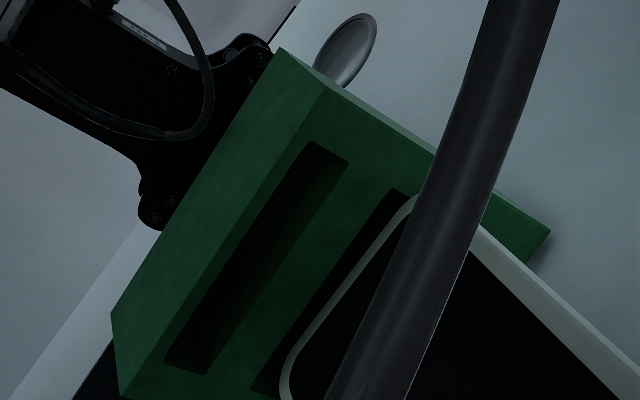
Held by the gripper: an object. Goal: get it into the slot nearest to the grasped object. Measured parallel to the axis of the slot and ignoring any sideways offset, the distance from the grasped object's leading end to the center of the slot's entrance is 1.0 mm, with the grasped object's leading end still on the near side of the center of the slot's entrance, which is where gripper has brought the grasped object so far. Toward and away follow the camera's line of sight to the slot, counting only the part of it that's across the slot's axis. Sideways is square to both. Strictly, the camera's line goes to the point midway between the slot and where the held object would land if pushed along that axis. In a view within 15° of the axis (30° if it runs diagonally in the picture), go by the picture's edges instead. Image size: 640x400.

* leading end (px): [359, 287]
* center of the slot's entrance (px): [334, 299]
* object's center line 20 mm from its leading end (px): [382, 324]
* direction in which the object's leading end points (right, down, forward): [-0.27, -0.39, 0.88]
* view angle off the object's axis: 36°
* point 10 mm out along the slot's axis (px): [346, 319]
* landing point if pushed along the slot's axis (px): [358, 285]
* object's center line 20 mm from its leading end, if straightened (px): [386, 326]
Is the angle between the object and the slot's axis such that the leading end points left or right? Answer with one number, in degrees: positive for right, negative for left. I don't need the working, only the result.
2
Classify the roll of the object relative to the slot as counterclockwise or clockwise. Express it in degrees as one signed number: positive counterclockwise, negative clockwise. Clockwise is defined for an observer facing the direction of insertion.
-2
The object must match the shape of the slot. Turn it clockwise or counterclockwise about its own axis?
counterclockwise
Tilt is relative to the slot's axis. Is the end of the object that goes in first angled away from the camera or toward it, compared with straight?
away
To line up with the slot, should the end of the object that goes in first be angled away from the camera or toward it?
toward
